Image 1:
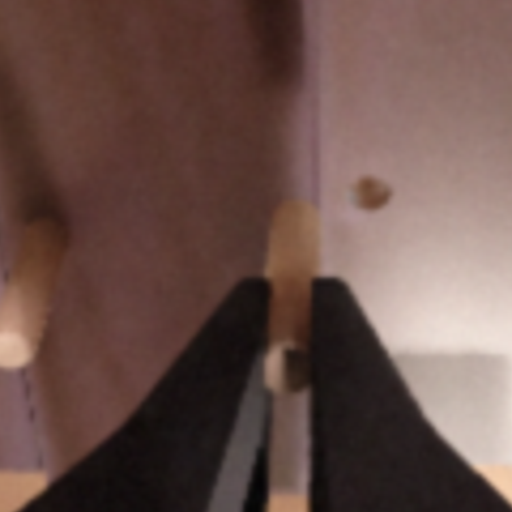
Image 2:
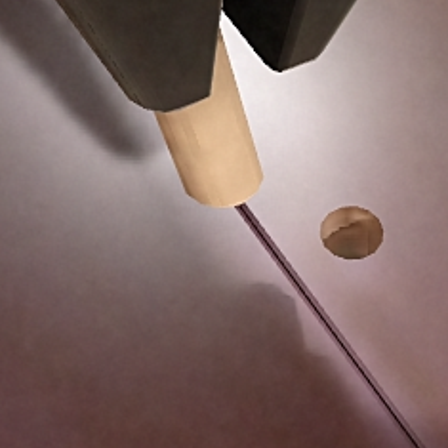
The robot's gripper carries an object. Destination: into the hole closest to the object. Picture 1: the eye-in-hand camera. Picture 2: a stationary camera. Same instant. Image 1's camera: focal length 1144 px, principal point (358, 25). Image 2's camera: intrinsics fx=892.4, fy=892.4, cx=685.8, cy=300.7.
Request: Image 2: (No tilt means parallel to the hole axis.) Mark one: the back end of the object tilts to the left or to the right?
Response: left
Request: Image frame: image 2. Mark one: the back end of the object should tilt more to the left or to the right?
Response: right
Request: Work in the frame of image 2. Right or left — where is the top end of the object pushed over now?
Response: It is pushed over to the left.
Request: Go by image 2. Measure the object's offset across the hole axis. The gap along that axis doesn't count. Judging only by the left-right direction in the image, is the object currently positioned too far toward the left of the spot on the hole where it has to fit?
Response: Yes
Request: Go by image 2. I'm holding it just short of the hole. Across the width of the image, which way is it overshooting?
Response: To the left.
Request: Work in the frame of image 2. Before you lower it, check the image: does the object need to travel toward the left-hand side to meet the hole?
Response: No
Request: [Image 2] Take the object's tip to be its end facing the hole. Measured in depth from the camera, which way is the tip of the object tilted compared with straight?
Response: Toward the camera
